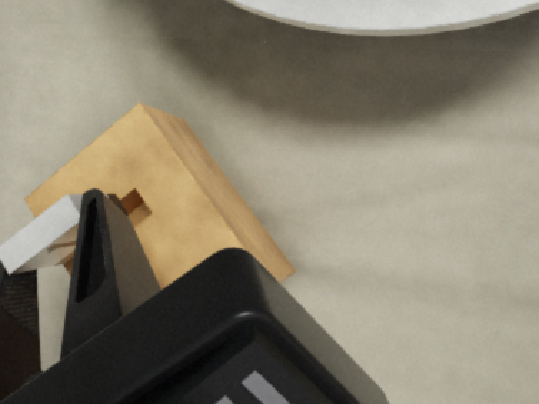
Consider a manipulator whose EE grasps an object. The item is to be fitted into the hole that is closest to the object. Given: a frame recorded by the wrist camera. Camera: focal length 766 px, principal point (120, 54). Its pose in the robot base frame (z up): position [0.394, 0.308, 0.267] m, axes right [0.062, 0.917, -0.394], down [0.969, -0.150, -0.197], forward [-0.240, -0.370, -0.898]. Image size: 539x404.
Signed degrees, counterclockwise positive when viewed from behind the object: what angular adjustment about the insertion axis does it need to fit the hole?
+2

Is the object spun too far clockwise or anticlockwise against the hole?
clockwise

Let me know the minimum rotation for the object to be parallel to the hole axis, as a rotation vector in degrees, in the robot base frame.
[1, -2, 0]

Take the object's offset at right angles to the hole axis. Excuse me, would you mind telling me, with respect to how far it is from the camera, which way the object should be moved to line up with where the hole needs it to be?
Nearer the camera

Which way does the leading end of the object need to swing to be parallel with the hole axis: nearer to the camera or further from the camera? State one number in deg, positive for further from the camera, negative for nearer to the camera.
-1

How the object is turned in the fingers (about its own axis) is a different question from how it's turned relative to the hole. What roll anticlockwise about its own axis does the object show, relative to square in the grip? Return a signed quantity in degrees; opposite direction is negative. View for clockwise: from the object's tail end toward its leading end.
0

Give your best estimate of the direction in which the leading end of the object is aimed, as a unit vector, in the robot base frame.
[-0.04, -0.02, -1.00]

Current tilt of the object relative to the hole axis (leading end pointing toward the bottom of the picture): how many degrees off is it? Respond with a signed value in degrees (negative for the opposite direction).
-2

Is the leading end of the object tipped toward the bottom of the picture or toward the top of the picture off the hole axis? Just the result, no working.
up

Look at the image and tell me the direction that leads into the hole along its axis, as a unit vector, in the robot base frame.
[0.00, 0.00, -1.00]

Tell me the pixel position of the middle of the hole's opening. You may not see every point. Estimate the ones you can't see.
(110, 227)

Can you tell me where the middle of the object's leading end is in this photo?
(91, 228)

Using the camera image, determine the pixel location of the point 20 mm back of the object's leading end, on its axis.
(62, 231)

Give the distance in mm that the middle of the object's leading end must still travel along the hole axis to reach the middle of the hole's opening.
5.9 mm

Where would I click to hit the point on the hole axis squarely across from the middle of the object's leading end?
(102, 227)

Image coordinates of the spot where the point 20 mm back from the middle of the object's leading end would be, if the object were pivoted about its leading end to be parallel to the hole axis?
(61, 228)

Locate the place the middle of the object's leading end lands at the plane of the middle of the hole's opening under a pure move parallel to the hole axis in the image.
(99, 228)
